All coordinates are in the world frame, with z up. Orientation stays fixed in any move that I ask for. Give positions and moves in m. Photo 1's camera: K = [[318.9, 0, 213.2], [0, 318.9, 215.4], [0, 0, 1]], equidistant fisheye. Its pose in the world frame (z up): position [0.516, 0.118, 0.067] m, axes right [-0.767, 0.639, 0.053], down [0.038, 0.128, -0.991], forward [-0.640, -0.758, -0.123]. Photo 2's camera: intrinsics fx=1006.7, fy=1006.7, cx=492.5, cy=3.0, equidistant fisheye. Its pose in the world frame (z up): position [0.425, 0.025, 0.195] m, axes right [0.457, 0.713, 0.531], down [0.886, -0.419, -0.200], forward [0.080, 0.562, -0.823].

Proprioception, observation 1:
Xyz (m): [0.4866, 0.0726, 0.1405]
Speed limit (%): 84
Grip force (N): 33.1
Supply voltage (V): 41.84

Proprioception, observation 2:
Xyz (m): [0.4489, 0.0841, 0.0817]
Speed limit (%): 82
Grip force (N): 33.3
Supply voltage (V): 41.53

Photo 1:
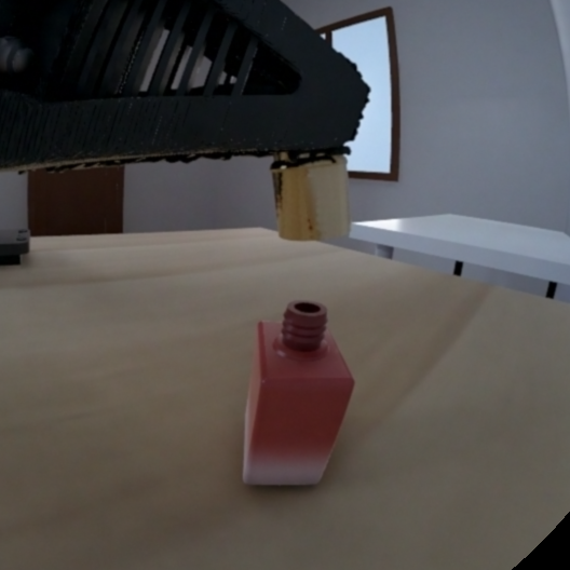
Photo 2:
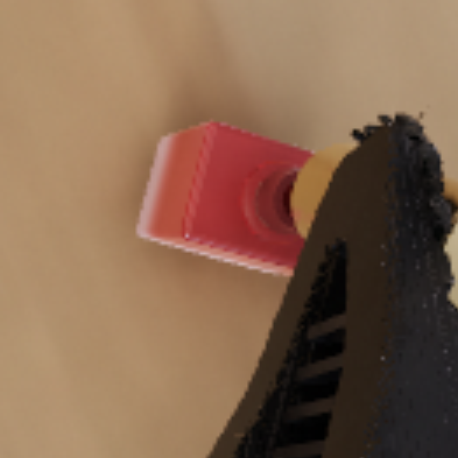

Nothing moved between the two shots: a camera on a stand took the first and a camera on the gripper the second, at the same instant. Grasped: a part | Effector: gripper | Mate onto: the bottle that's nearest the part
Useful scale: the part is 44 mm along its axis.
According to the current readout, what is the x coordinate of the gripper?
0.4489
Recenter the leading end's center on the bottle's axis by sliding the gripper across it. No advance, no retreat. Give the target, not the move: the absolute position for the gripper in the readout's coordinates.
[0.4488, 0.0845, 0.0817]
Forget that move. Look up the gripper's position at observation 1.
[0.4866, 0.0726, 0.1405]
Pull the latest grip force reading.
33.3 N
